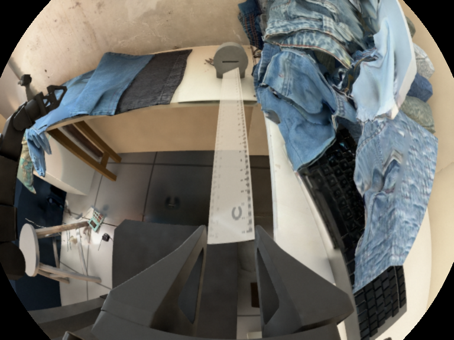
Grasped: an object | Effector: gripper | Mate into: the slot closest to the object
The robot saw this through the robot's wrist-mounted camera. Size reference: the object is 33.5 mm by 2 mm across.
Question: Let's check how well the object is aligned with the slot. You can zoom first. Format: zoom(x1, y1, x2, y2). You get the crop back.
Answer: zoom(170, 30, 270, 130)
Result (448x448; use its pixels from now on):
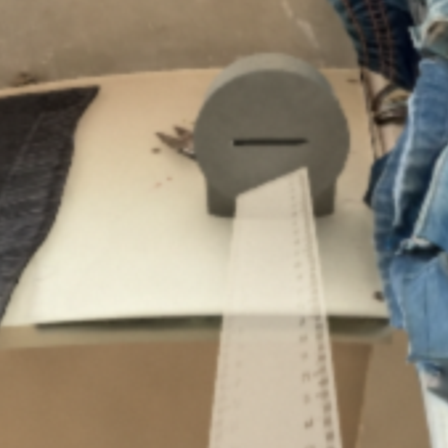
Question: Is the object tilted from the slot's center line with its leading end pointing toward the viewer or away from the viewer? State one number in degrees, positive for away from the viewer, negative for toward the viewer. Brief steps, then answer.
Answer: If it were straight, the object would be seen about 19° from end-on
It's seen about 18° from end-on
Its tail end leans 19 - 18 = 1° toward the viewer, so its leading end points away from the viewer
Final answer: 1
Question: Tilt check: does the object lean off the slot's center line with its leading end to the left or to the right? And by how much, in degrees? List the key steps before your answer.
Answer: Leading end at x=272, y=183
50 mm back along its center line: x=272, y=220
If it were straight, that would be at x=273, y=222
The difference has a component of 1.1 px to the left
At about 2.58 px/mm, that's 1.1 / 2.58 = 0.4 mm
Its tail end leans asin(0.4 / 50) = 0° that way
Final answer: 0°
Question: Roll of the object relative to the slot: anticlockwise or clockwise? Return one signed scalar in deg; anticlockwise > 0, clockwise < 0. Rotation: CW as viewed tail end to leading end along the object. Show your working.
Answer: Across its leading end, its midline runs from x=238, y=197 to x=306, y=168
Matched to the slot, that would run from x=234, y=183 to x=310, y=183
So it's rolled about 25° anticlockwise
Final answer: 25
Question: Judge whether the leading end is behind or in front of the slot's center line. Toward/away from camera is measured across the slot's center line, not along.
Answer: Behind
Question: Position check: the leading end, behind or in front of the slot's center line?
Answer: Behind
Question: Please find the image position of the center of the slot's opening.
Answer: x=271, y=142
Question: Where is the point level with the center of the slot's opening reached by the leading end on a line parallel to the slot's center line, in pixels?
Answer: x=272, y=179
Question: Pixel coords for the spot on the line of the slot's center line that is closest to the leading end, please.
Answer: x=271, y=144
